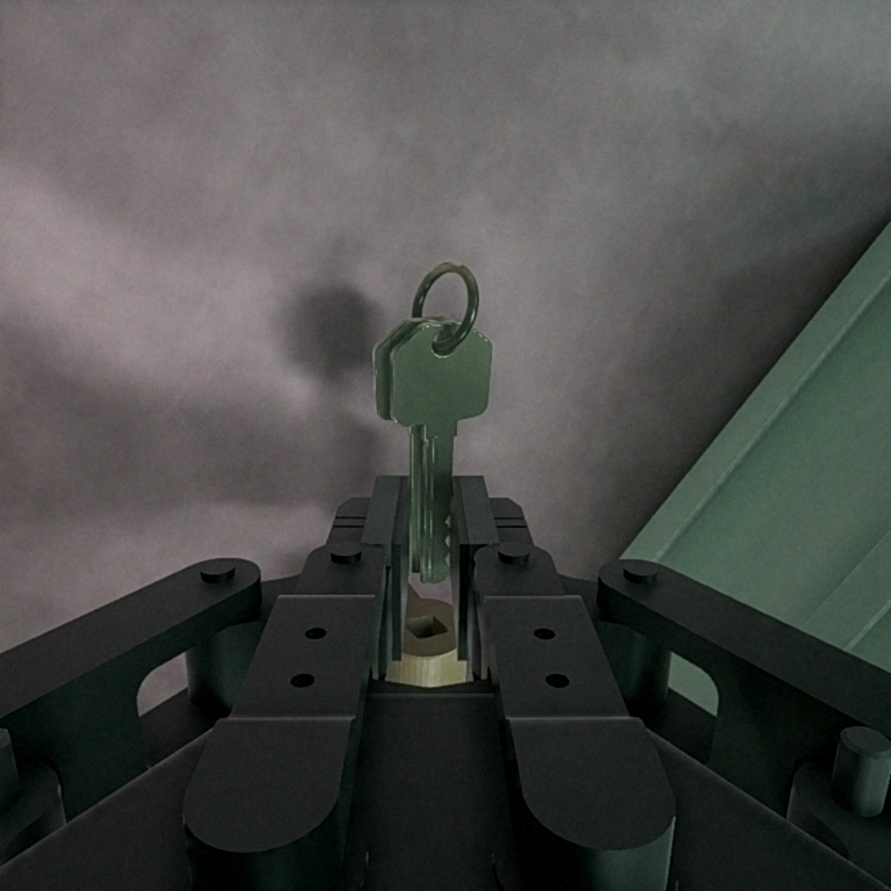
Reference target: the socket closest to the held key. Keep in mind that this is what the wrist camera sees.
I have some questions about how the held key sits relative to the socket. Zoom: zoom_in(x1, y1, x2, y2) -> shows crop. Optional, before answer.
zoom_in(300, 470, 530, 700)
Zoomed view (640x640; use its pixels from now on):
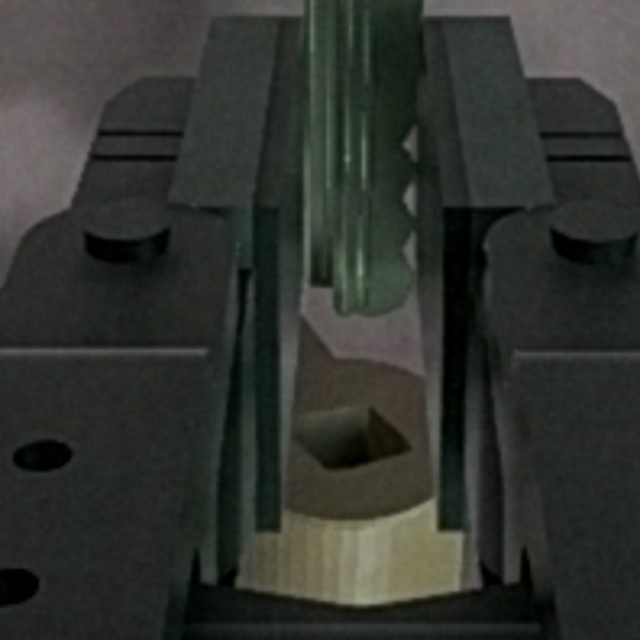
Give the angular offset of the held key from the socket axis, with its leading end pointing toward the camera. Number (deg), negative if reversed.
-1
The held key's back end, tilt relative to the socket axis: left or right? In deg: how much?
left, 1 degree
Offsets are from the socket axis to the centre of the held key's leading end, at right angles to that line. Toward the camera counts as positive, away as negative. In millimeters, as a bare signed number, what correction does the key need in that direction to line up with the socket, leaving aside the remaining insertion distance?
8.4
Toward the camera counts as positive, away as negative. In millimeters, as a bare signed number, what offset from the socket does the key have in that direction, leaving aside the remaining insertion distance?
-8.4
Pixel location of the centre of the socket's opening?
(346, 435)
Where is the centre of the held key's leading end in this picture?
(353, 298)
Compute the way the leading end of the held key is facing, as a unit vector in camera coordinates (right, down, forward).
[-0.03, 0.88, 0.47]
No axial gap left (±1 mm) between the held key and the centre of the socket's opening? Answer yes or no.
no
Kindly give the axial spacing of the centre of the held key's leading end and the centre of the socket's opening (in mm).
6.9 mm
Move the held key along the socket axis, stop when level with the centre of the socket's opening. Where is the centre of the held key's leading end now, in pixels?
(351, 366)
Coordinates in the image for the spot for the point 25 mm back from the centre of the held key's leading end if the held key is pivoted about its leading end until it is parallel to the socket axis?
(364, 29)
